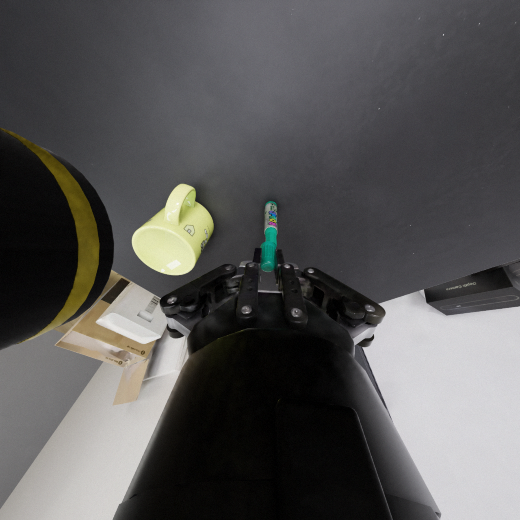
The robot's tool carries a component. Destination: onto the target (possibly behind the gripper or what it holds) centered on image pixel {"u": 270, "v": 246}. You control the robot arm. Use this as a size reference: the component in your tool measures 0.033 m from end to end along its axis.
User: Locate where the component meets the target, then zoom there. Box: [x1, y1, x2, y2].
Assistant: [230, 190, 330, 290]
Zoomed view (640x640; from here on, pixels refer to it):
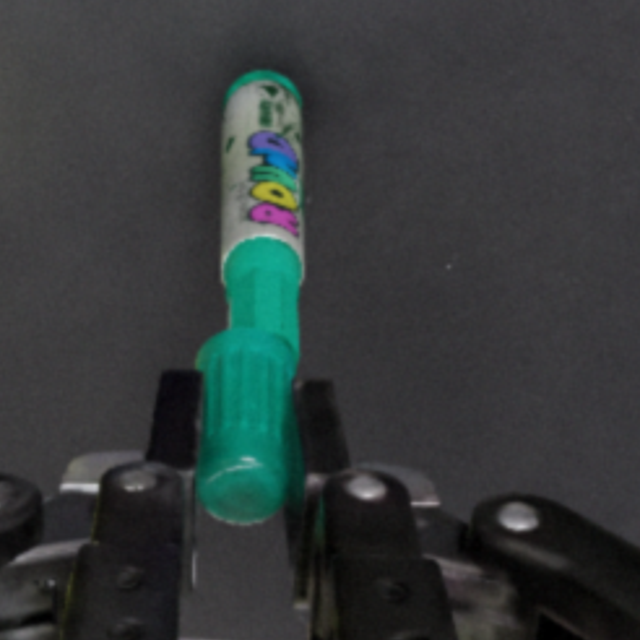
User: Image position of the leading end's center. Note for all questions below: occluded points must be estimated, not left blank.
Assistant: (243, 367)
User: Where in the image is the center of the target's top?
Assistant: (262, 362)
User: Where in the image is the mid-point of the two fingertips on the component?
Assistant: (240, 431)
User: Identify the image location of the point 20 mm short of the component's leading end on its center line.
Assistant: (242, 442)
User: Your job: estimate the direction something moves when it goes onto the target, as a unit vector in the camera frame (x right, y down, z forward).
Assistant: [0.05, -0.63, 0.77]
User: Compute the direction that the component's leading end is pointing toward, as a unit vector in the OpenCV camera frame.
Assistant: [0.05, -0.66, 0.75]
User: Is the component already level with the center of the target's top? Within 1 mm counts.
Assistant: yes
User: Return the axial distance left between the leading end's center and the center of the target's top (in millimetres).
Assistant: 0.8
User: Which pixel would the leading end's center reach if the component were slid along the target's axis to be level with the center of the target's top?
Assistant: (243, 364)
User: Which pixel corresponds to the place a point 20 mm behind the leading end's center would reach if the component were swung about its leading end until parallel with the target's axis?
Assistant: (242, 438)
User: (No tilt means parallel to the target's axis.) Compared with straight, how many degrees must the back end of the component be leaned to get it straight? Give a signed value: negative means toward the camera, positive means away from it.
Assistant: -2°
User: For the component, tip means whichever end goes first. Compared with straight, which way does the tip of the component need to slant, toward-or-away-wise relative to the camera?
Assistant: Away from the camera
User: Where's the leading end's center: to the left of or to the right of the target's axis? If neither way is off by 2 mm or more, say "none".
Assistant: left
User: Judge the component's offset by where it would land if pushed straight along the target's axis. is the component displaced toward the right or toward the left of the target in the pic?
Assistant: toward the left
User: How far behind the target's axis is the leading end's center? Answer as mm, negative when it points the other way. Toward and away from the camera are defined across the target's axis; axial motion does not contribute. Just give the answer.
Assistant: +0.5
